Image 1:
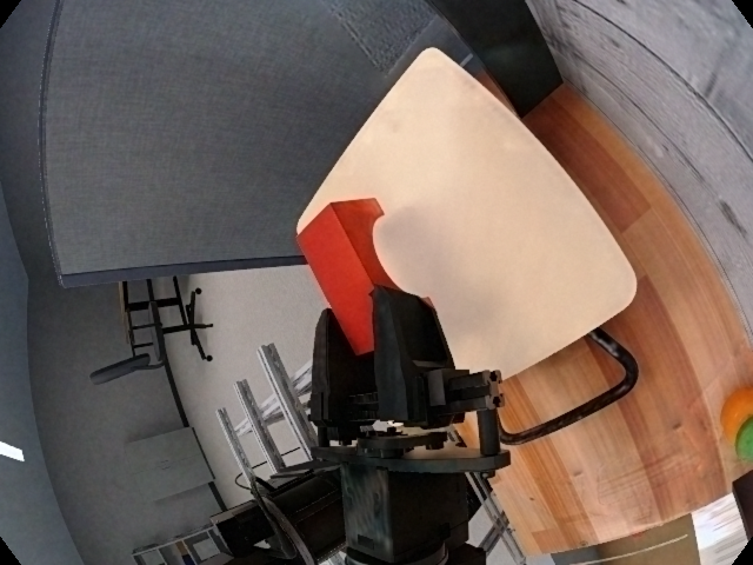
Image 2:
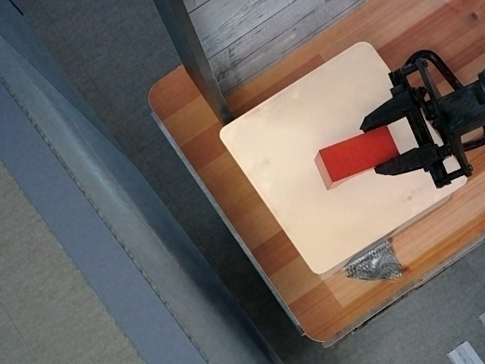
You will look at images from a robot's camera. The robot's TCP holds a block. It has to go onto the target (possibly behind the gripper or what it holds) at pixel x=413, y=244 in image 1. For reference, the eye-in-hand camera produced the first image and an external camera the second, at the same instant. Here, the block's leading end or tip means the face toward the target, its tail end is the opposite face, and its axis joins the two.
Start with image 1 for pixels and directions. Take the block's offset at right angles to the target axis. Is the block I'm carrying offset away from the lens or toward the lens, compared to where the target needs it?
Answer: It's offset away from the lens.
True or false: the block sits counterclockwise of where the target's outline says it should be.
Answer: False.
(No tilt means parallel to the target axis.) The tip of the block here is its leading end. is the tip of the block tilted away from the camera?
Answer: yes
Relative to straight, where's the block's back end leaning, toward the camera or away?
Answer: It's leaning toward the camera.
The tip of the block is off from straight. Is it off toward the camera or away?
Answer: away
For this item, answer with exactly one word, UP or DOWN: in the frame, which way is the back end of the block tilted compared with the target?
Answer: DOWN
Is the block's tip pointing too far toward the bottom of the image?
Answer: No
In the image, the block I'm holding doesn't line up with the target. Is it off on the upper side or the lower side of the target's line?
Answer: lower
